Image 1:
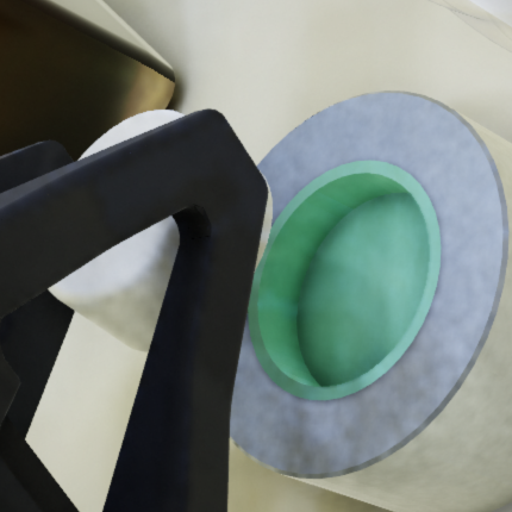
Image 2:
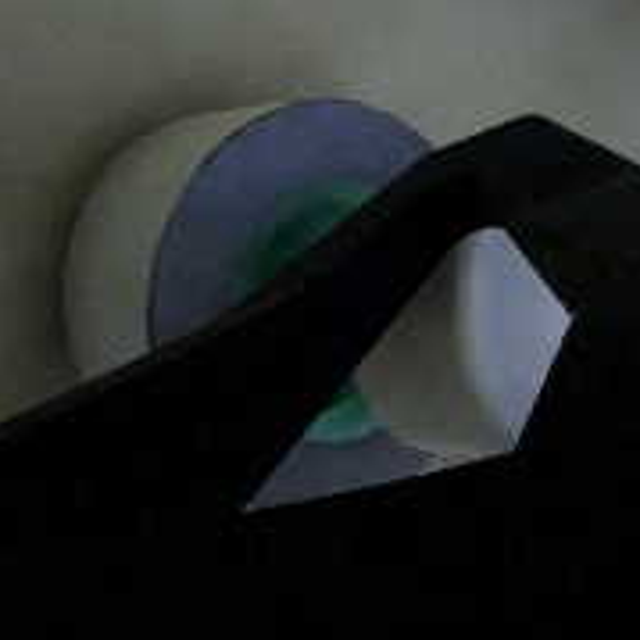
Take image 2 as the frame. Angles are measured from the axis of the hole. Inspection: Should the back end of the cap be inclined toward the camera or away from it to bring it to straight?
The back end should be inclined 6° toward the camera.
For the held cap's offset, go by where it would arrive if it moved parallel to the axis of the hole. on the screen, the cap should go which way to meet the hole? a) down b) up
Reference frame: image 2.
a
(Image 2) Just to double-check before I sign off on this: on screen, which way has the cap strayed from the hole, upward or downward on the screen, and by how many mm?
Upward, 1.0 mm
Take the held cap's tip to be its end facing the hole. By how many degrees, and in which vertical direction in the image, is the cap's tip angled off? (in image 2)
9° down
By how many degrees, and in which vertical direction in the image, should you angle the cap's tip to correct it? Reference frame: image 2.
9° up
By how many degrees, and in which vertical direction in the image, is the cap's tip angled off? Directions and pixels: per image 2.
9° down
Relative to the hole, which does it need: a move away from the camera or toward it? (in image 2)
away
